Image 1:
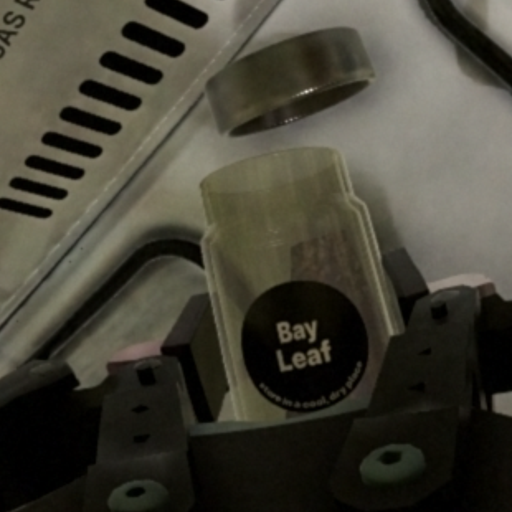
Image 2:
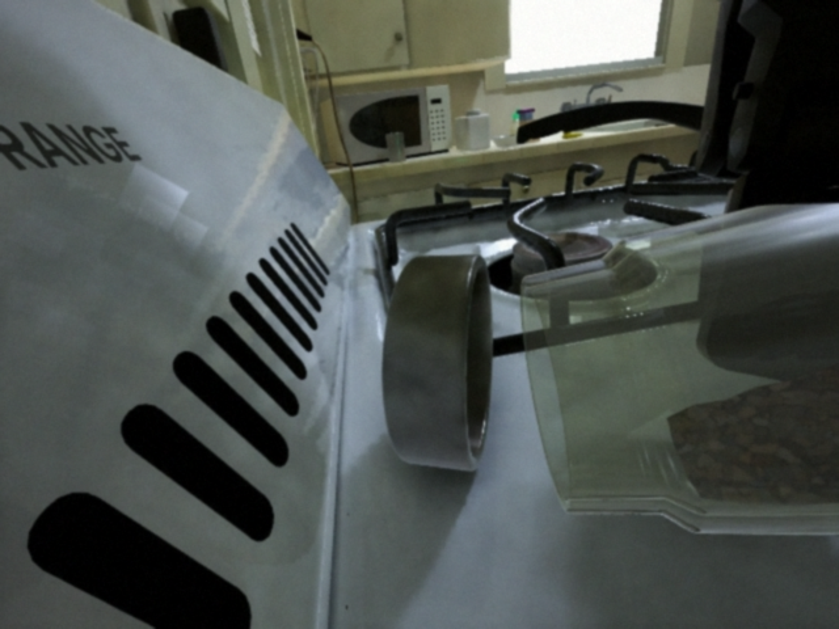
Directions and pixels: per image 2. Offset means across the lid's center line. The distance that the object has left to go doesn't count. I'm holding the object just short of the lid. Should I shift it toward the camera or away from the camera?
I should shift it away from the camera.
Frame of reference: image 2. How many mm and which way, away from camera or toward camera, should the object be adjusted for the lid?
12.0 mm away from the camera.
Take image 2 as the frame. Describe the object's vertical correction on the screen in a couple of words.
Move it up
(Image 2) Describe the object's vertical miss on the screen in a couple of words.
Too far down
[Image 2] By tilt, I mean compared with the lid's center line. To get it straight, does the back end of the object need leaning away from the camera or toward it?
Away from the camera
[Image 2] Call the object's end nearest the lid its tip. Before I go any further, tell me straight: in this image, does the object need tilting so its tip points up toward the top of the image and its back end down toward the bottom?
Yes
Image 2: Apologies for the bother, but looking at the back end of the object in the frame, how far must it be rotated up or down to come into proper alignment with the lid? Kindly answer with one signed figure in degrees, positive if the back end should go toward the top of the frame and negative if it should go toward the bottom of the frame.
-11°
